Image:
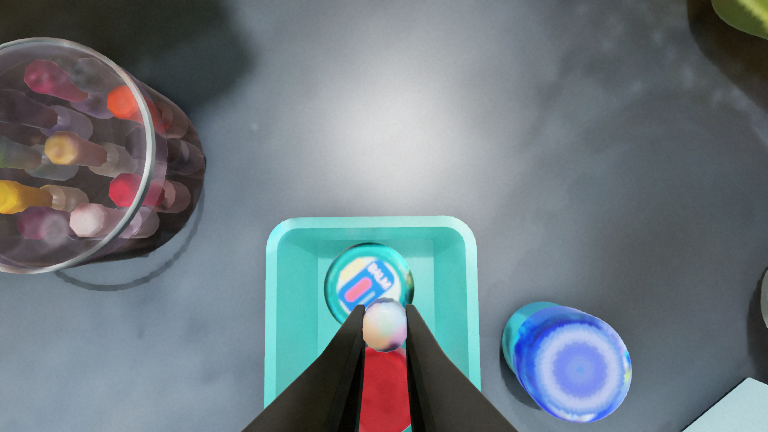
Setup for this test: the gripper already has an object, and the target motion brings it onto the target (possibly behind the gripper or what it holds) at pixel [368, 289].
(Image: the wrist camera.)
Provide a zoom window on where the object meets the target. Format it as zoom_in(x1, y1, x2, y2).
zoom_in(280, 172, 540, 432)
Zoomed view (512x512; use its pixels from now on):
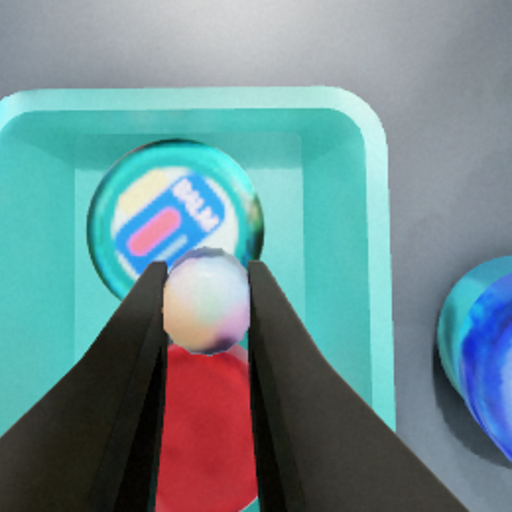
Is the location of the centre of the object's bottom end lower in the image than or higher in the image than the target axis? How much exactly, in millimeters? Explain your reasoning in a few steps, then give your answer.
Leading end at (207, 289), target at (174, 231)
Gap along the axis ≈ 0.4 mm
Pushed straight on, it lands at (207, 288)
Its miss has a component of 57.1 px toward the bottom of the picture
Scale that way ≈ 5.14 px/mm
Offset = 57.1 / 5.14 = 11.1 mm
Final answer: 11.1 mm lower
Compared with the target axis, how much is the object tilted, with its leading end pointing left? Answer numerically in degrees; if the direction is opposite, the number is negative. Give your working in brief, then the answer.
Leading end at (207, 289)
10 mm back along its center line: (206, 306)
If it were straight, that would be at (207, 306)
The difference has a component of 1.0 px left
At about 5.6 px/mm, that's 1.0 / 5.6 = 0.2 mm
Its back end leans asin(0.2 / 10) = 1° that way, so its leading end points right
Final answer: -1
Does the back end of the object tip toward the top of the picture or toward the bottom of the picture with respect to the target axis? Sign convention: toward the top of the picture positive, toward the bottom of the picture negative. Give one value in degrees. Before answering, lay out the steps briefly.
Leading end at (207, 289)
10 mm back along its center line: (206, 306)
If it were straight, that would be at (207, 306)
The difference has a component of 0.7 px toward the bottom of the picture
At about 5.72 px/mm, that's 0.7 / 5.72 = 0.1 mm
Its back end leans asin(0.1 / 10) = 1° that way, so its leading end points toward the top of the picture
Final answer: -1
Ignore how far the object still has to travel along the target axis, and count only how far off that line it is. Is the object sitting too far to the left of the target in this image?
No
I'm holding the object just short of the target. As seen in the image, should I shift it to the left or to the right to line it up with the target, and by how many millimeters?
To the left, 6.6 mm
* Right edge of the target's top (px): (263, 231)
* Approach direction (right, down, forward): [0.01, 0.06, 1.00]
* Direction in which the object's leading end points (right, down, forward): [0.03, 0.04, 1.00]
